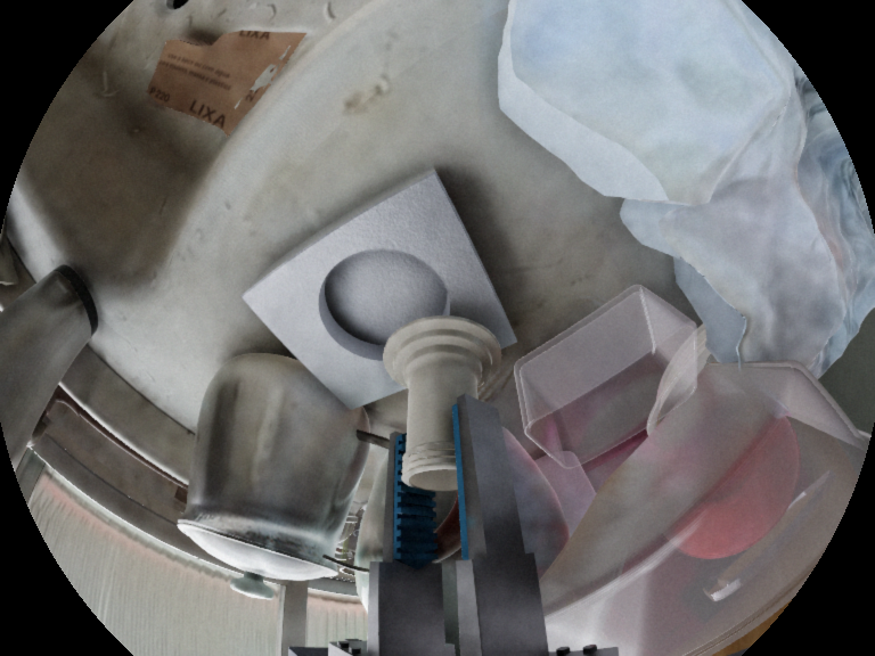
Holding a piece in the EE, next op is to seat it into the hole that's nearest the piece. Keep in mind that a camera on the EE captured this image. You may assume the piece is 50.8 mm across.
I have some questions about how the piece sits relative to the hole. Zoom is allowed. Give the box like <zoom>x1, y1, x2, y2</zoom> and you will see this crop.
<zoom>210, 170, 600, 560</zoom>
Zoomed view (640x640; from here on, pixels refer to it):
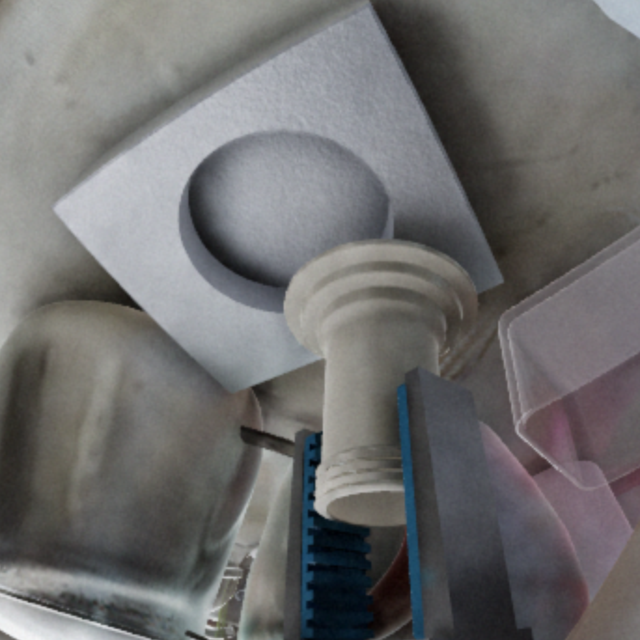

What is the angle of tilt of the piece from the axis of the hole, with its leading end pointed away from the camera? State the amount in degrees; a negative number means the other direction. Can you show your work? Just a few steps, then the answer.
If it were straight, the piece would be seen about 42° from end-on
It's seen about 49° from end-on
Its rear end leans 49 - 42 = 7° farther from the camera, so its leading end points closer to the camera
Answer: -7

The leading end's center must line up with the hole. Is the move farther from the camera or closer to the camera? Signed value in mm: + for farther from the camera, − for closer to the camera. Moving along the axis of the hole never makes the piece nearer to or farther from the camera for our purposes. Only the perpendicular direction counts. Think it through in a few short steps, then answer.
Leading end at (381, 311), hole at (284, 232)
Gap along the axis ≈ 7.5 mm
Pushed straight in, it lands at (378, 292)
Its miss has a component of 62.6 px farther from the camera
Scale that way ≈ 3.08 px/mm
Offset = 62.6 / 3.08 = 20.3 mm
Answer: -20.3

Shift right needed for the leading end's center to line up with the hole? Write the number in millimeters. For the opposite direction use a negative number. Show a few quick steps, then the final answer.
Leading end at (381, 311), hole at (284, 232)
Gap along the axis ≈ 7.5 mm
Pushed straight in, it lands at (378, 292)
Its miss has a component of 93.3 px right
Scale that way ≈ 3.83 px/mm
Offset = 93.3 / 3.83 = 24.4 mm
Answer: -24.4

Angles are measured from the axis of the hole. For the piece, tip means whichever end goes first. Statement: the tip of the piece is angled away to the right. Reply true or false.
true

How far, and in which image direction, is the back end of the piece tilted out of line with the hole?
4° to the left

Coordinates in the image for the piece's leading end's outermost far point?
(377, 365)

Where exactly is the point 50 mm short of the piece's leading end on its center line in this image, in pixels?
(384, 493)

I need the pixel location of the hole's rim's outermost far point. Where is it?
(291, 313)

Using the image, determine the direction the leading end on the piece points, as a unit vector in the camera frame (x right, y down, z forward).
[-0.01, -0.69, 0.73]

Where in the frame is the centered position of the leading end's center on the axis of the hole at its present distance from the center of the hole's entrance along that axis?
(282, 249)

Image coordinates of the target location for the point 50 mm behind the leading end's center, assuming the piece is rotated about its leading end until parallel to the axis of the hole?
(402, 479)
